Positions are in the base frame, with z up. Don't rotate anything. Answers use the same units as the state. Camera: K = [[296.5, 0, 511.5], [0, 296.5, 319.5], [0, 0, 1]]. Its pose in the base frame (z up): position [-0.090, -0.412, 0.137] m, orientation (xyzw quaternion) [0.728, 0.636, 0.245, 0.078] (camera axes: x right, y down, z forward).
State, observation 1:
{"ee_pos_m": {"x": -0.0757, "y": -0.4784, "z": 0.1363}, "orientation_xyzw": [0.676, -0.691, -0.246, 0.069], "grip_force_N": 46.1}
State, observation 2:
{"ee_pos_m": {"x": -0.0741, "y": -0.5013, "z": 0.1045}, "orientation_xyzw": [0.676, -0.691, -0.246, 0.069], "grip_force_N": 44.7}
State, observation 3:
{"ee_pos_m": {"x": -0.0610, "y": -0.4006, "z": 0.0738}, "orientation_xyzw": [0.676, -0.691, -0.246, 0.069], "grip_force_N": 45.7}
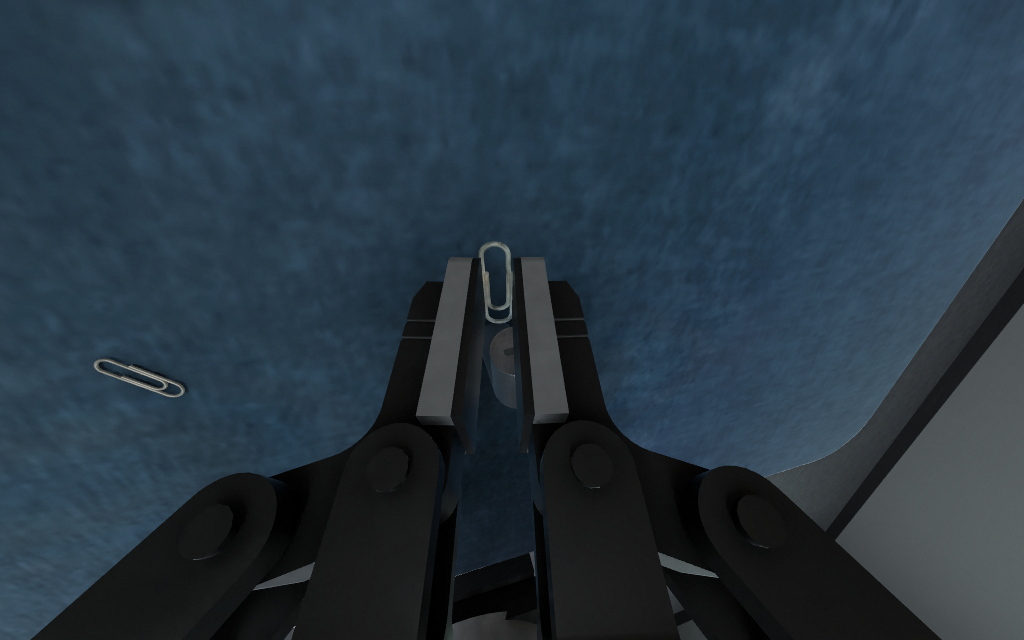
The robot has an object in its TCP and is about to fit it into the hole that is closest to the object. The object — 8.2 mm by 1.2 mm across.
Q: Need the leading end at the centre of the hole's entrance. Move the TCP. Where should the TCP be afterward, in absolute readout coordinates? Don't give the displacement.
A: {"x": -0.0493, "y": -0.3950, "z": 0.0717}
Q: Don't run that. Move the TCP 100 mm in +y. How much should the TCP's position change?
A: {"x": 0.0000, "y": 0.1000, "z": 0.0000}
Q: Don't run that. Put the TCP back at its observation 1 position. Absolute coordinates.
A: {"x": -0.0757, "y": -0.4784, "z": 0.1363}
